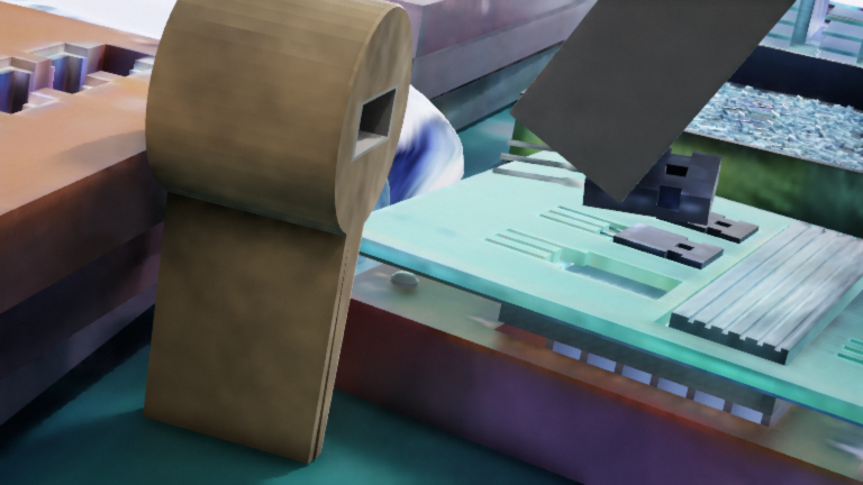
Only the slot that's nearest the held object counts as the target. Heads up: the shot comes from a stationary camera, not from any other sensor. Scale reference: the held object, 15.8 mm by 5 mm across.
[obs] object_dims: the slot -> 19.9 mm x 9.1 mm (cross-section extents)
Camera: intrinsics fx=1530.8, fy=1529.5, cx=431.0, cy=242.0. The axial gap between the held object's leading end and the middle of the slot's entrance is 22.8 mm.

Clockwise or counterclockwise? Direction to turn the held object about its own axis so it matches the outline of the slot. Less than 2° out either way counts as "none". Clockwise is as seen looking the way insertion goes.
Clockwise
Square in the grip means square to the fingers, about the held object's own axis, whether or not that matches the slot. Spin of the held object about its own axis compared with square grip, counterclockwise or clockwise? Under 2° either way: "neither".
Counterclockwise
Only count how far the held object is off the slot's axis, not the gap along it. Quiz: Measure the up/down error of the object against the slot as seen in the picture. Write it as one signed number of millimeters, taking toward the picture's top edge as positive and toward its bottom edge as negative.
-0.8 mm
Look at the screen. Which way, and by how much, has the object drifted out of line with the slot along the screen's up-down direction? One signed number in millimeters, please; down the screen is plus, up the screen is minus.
+0.8 mm
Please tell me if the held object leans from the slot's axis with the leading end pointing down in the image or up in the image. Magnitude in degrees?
Down, 4°
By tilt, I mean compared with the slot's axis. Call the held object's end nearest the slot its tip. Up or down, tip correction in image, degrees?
Up 4°
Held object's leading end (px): (500, 155)
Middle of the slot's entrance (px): (375, 121)
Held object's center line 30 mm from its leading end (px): (675, 183)
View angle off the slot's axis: 76°
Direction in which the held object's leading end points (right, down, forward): [-0.96, -0.16, 0.22]
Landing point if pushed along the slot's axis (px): (374, 126)
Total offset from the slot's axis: 0.8 mm
